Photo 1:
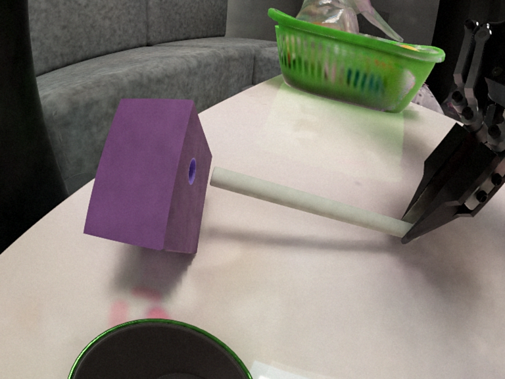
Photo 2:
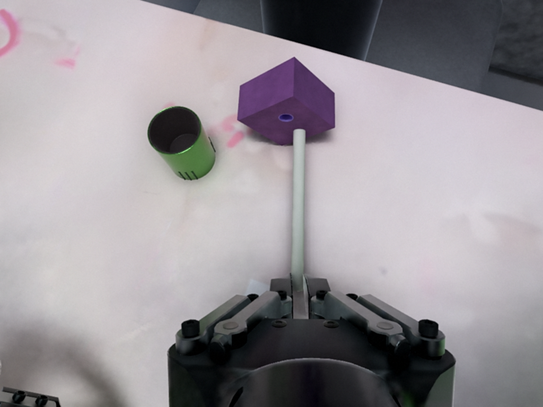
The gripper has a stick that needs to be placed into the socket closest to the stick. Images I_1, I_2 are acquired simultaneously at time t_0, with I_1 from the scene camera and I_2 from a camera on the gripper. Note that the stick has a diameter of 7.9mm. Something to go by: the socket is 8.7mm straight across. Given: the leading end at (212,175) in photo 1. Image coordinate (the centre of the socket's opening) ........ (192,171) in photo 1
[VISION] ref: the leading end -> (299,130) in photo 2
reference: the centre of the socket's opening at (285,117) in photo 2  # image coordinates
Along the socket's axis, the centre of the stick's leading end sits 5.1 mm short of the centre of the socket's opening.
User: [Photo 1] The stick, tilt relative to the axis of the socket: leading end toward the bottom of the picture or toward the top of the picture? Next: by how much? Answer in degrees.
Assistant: Up, 9.2°
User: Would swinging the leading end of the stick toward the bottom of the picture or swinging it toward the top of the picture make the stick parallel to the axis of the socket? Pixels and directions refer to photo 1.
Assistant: Down
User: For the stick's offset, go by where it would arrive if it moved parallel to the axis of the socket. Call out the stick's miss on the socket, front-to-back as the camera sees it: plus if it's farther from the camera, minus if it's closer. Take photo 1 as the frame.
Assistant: +11 mm
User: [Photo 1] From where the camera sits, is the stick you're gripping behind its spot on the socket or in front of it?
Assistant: Behind
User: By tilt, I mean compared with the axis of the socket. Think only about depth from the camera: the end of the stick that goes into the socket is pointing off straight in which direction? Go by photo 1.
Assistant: Toward the camera
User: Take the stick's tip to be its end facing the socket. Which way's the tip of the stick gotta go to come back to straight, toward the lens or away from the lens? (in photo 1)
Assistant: Away
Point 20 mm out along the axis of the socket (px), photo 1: (248,177)
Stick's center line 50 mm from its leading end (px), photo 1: (327,208)
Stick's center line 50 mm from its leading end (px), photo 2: (298,205)
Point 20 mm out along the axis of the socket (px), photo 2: (285,145)
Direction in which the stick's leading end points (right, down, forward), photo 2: [0.02, -0.99, 0.10]
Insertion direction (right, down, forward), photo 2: [0.04, -0.95, 0.29]
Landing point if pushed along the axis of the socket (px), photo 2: (299,123)
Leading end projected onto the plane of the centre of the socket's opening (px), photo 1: (199,174)
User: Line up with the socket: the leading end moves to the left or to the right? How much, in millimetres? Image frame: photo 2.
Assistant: Left, 9 mm
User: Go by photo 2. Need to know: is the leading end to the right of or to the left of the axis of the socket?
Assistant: Right
